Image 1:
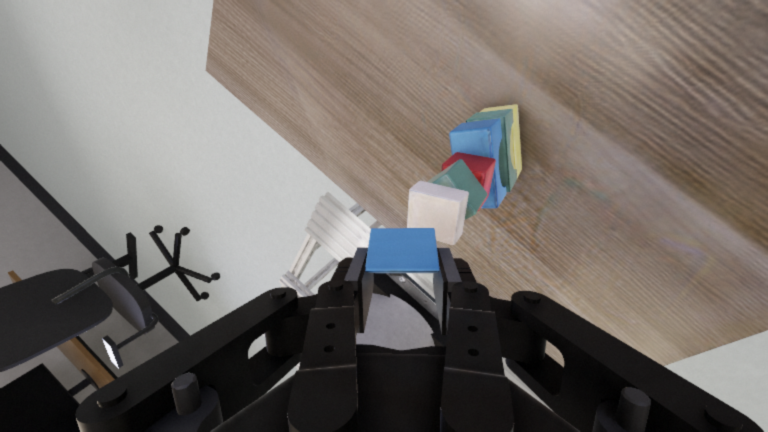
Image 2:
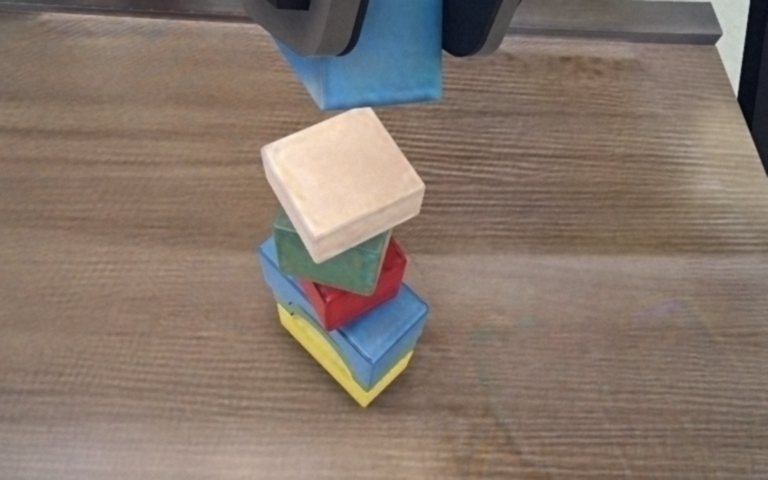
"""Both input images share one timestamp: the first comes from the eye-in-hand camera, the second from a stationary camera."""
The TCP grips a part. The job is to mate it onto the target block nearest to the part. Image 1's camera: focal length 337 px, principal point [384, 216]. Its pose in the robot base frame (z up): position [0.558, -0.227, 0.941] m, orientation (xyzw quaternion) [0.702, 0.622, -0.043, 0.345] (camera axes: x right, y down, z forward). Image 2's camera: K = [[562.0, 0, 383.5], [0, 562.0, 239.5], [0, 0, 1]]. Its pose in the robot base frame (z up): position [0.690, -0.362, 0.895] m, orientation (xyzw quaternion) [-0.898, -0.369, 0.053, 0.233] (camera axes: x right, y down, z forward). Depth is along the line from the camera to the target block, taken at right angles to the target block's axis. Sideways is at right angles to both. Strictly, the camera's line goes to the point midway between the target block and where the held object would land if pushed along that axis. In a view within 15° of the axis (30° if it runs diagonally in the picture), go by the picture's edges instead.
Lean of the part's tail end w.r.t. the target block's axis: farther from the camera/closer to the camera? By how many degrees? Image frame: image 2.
10° farther
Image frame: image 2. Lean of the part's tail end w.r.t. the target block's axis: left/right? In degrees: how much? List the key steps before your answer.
Leading end at [345, 49]
10 mm back along its center line: [370, 4]
If it were straight, that would be at [346, 4]
The difference has a component of 24.6 px right
At about 5.92 px/mm, that's 24.6 / 5.92 = 4.2 mm
Its tail end leans asin(4.2 / 10) = 25° that way, so its leading end points left
Answer: 25° right
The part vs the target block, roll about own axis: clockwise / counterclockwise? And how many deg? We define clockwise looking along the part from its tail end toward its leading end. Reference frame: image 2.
2° counterclockwise
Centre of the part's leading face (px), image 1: [403, 250]
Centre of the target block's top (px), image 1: [431, 218]
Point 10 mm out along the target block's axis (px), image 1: [424, 226]
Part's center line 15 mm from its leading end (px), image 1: [402, 271]
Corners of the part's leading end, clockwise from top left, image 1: [370, 226], [434, 226], [432, 271], [374, 271]
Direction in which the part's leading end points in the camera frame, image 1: [0.06, -0.56, 0.83]
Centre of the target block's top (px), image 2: [343, 165]
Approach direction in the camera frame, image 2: [-0.08, 0.46, 0.89]
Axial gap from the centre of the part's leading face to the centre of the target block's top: 36.2 mm
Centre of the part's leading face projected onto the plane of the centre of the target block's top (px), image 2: [342, 164]
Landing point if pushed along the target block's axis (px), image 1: [431, 217]
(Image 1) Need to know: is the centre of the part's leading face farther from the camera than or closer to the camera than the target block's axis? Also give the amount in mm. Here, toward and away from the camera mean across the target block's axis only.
0.3 mm closer
